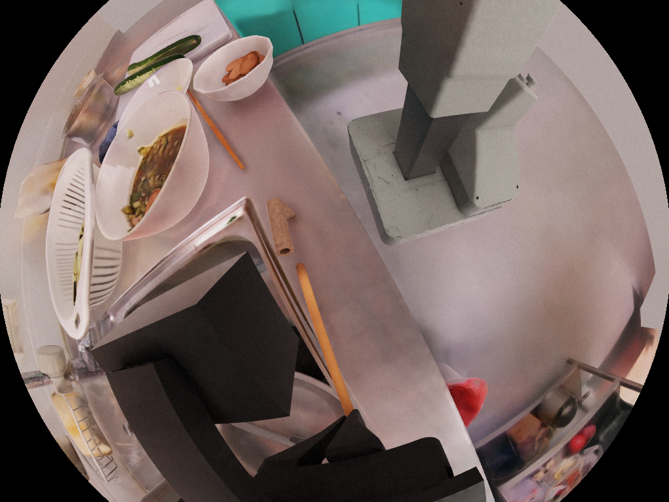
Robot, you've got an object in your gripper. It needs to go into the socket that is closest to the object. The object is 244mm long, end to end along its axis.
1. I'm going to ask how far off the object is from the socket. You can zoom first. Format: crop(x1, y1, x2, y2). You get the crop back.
crop(260, 230, 360, 330)
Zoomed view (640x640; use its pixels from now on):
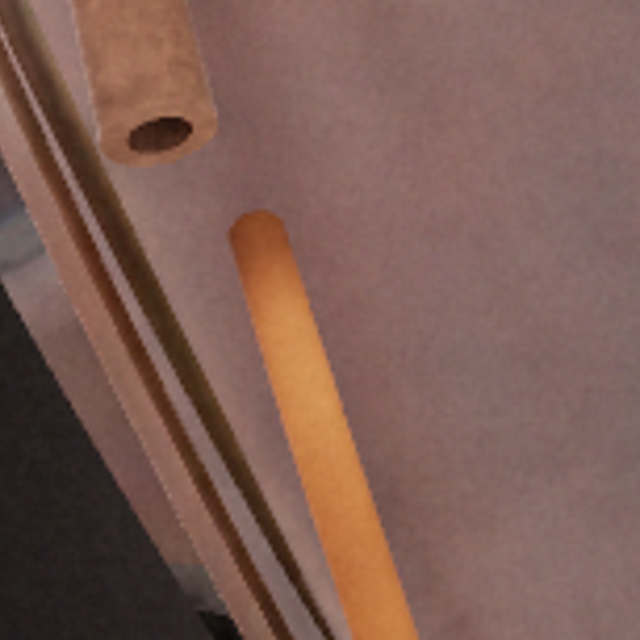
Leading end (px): (252, 220)
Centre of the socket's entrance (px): (159, 135)
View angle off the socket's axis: 61 deg
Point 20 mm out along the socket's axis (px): (198, 292)
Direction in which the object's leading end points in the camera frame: [-0.32, -0.85, 0.42]
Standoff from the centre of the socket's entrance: 7.9 mm
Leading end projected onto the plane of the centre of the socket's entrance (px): (236, 163)
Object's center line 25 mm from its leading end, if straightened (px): (307, 413)
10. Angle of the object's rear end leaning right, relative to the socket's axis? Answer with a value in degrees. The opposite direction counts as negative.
1
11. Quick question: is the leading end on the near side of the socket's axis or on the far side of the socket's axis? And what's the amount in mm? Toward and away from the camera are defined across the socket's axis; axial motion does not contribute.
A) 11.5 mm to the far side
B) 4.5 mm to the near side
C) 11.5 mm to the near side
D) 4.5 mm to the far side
A
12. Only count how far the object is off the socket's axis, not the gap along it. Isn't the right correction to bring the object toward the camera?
Yes
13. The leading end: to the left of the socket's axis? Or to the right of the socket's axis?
Right
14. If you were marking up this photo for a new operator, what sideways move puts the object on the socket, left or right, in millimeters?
Left, 8.0 mm
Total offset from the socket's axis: 14.1 mm
